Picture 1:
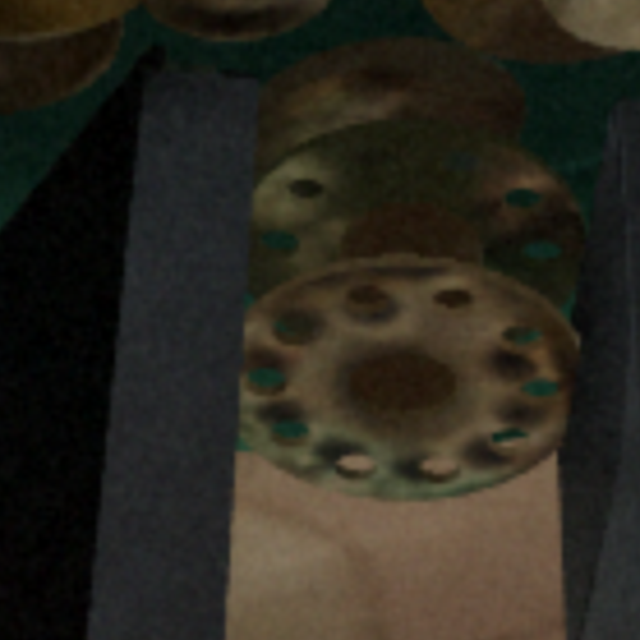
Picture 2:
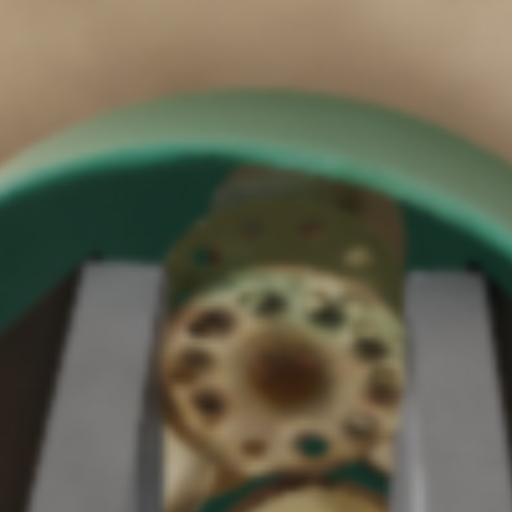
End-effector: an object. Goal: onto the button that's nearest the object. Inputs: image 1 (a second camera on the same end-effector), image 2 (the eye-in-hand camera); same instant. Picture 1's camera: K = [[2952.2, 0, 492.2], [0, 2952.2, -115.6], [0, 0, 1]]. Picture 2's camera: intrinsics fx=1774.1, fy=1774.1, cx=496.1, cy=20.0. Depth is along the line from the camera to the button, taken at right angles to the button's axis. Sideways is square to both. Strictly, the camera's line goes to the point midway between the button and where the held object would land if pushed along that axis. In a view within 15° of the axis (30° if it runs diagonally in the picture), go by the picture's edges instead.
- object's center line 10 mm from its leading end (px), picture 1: [410, 370]
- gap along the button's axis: 8 mm
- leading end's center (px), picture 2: [282, 299]
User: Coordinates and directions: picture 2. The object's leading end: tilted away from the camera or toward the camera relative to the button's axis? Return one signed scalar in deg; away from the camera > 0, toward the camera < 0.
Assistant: -9
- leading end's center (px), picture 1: [411, 240]
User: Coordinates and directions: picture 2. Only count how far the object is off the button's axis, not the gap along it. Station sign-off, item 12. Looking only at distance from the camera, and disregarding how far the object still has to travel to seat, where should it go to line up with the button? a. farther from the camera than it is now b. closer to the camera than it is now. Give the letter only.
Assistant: b
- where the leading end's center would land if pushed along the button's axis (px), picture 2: [297, 265]
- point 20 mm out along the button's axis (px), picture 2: [262, 336]
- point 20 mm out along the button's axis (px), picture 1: [429, 441]
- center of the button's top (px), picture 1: [385, 144]
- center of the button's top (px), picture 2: [303, 245]
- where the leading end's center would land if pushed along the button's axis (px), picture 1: [394, 127]
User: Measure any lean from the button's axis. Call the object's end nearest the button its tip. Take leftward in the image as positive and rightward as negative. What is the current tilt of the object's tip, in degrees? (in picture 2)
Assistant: 13°
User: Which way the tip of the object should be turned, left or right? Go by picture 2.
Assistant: It should be turned to the right.
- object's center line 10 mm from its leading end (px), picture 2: [279, 373]
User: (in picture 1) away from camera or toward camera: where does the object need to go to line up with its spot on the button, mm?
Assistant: away from camera, 2 mm
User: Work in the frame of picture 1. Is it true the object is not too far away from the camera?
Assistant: Yes
